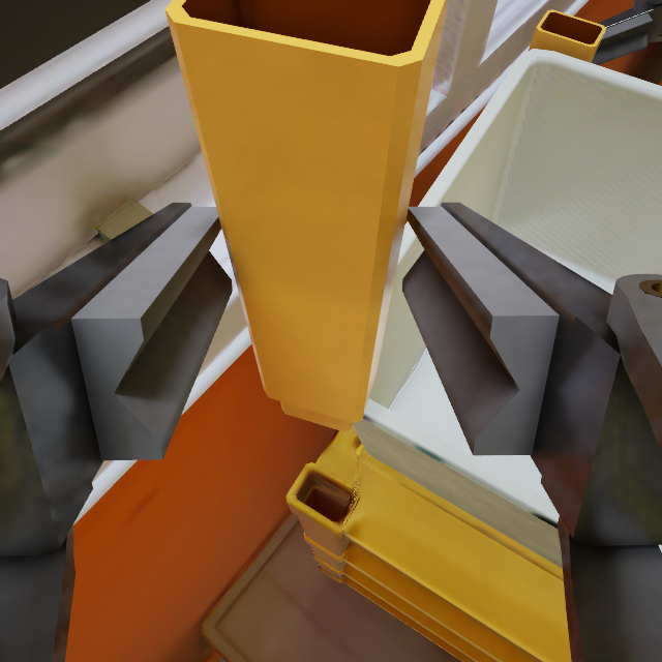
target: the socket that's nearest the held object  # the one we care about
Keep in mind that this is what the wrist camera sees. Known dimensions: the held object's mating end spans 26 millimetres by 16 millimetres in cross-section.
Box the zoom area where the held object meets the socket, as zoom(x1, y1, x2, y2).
zoom(150, 200, 490, 540)
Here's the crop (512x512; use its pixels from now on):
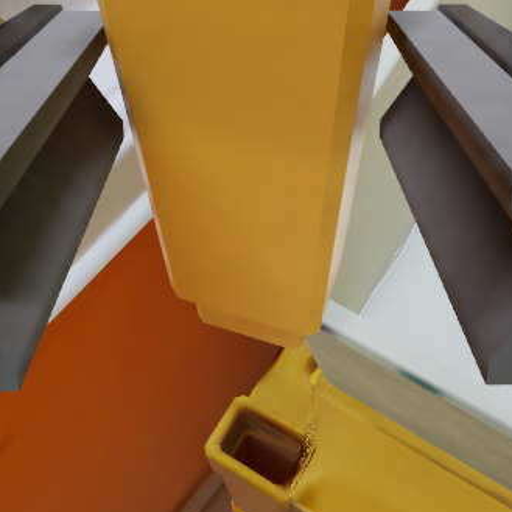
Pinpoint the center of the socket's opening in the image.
(260, 447)
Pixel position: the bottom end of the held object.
(258, 305)
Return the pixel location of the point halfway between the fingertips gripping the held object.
(251, 73)
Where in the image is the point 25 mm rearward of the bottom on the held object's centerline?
(256, 261)
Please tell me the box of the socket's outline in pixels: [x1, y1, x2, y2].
[216, 407, 304, 488]
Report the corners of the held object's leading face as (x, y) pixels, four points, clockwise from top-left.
(218, 262), (318, 291), (300, 352), (195, 320)
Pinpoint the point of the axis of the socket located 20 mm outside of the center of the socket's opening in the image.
(259, 436)
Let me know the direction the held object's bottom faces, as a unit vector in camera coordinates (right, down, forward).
[-0.01, 0.50, 0.87]
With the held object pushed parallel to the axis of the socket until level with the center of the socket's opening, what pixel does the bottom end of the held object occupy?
(267, 418)
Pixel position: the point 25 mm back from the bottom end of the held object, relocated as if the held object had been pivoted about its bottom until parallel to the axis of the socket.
(254, 264)
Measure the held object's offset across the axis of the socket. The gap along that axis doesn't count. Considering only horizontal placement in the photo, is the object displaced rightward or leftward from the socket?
It's displaced rightward.
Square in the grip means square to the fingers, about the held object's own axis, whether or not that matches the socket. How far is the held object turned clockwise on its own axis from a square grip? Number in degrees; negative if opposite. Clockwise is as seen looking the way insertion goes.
18.6
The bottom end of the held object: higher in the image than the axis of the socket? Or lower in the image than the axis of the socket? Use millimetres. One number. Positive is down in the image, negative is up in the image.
-10.5
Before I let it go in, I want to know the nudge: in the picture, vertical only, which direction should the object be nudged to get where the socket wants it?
Down
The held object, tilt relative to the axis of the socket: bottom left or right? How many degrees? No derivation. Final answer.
left, 1.2°
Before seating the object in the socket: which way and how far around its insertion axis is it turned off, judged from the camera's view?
counterclockwise 13.7°
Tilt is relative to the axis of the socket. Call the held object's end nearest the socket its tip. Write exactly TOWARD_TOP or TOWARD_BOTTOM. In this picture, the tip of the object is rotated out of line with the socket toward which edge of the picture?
TOWARD_BOTTOM
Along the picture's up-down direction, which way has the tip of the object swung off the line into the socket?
Downward
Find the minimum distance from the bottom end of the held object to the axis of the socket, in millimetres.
10.8 mm
